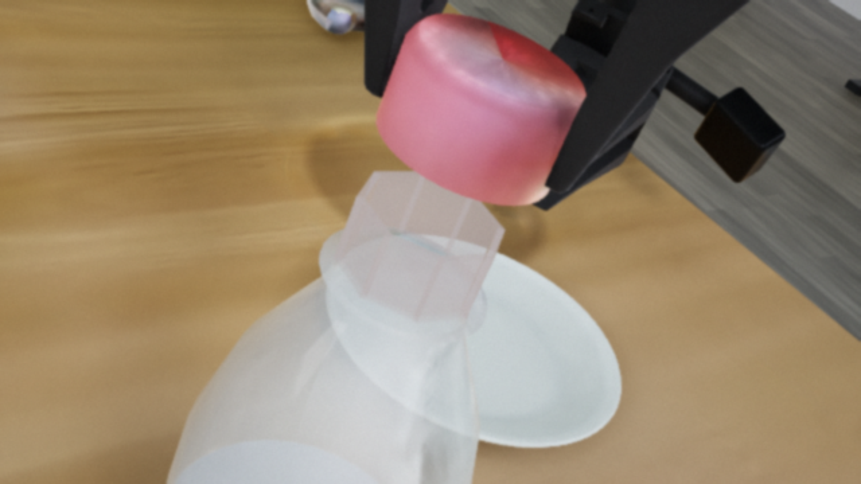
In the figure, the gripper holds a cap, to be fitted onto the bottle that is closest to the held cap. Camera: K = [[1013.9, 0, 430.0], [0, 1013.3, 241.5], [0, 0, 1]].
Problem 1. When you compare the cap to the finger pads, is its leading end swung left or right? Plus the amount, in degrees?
Left, 1°
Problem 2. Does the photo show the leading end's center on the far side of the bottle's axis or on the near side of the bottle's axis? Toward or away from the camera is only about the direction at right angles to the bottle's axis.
Far side
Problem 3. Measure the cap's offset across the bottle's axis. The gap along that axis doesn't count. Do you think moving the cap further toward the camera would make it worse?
No
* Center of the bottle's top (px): (431, 213)
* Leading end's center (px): (464, 147)
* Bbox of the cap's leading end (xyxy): [375, 95, 550, 205]
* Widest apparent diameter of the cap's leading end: 189 px
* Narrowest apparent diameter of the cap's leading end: 84 px
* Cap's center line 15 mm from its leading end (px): (499, 70)
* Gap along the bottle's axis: 11.7 mm
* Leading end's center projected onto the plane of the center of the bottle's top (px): (441, 202)
